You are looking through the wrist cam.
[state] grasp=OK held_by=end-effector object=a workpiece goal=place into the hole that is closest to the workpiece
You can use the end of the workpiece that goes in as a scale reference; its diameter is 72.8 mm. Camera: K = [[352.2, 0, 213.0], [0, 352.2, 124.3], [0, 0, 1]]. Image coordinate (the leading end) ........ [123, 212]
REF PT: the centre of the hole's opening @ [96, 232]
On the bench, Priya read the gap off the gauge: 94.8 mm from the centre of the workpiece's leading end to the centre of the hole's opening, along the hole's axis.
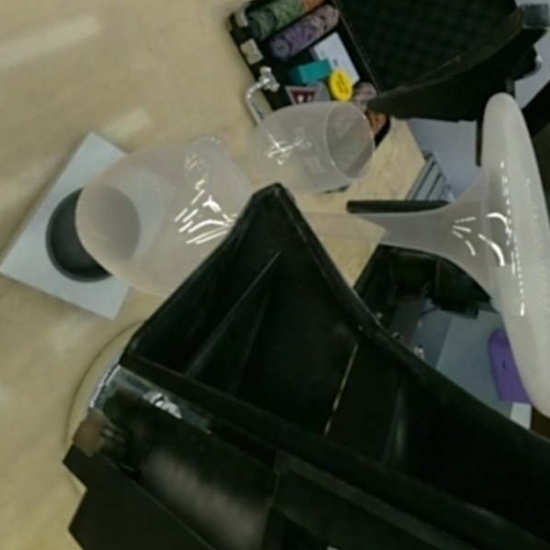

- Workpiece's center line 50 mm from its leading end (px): [170, 214]
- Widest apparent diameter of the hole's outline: 93 px
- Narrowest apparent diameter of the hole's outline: 83 px
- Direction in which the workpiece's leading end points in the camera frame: [-0.69, 0.15, 0.71]
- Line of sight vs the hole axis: 17°
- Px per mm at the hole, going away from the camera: 1.2
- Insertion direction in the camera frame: [-0.56, 0.19, 0.81]
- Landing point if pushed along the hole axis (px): [84, 211]
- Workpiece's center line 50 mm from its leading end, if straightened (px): [157, 212]

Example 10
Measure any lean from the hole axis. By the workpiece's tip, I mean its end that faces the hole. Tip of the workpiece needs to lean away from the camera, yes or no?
Yes

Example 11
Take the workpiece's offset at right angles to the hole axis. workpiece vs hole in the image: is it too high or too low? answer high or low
high

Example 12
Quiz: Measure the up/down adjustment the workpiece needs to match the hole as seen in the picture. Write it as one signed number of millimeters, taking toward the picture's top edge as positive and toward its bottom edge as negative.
-16.1 mm

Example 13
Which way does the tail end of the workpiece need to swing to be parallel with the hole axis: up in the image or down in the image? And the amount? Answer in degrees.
0°

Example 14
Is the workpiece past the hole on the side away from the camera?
No
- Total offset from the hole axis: 21.2 mm
